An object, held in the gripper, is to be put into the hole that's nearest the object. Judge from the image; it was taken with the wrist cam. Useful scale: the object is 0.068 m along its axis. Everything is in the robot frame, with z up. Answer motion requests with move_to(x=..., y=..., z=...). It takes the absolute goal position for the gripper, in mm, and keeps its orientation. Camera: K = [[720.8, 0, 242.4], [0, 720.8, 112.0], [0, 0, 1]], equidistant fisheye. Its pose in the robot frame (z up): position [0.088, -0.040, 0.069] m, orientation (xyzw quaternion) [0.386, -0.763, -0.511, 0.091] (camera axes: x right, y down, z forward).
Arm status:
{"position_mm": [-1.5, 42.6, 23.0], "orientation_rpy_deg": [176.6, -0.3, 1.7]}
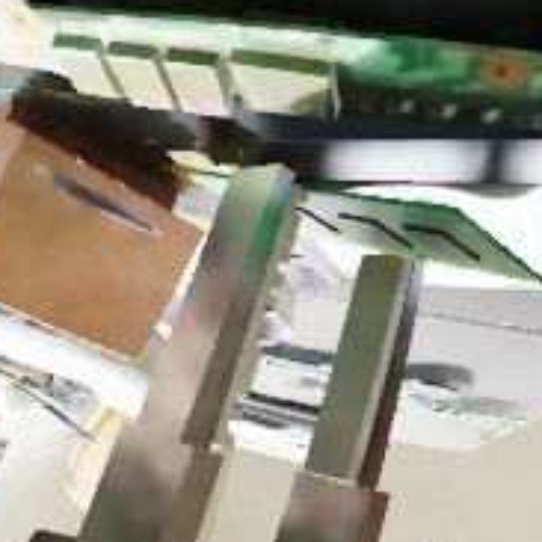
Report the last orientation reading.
[176.6, -0.3, 1.7]
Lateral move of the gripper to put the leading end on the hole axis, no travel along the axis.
move_to(x=12.7, y=47.4, z=35.8)
